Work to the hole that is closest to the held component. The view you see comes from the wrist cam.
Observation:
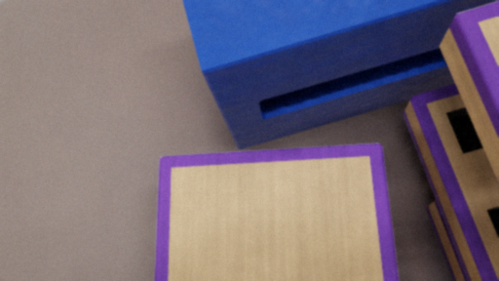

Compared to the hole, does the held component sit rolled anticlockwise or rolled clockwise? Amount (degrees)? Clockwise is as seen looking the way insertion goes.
0°

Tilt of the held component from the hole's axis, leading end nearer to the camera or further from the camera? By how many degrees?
further, 5°

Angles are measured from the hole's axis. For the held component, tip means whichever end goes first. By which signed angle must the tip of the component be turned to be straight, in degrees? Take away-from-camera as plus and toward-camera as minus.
-5°

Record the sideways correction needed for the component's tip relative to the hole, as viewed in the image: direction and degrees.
Left, 13°

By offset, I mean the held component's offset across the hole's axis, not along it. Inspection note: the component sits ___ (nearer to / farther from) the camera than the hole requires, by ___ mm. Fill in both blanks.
Nearer to, 13.2 mm

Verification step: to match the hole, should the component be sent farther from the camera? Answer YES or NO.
YES

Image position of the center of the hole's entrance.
x=358, y=82

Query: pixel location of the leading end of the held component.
x=270, y=157

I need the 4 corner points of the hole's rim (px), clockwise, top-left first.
x=258, y=101, x=465, y=40, x=449, y=65, x=263, y=120

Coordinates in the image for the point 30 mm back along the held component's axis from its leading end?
x=274, y=260

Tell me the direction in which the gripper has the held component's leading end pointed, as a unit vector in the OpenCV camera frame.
[-0.03, -0.94, 0.35]

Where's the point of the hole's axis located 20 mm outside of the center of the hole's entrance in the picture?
x=379, y=139

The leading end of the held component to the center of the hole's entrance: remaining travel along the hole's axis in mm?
18.0 mm

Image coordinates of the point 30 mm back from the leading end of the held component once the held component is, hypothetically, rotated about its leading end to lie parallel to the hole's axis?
x=299, y=257

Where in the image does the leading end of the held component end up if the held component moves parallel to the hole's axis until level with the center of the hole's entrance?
x=253, y=102
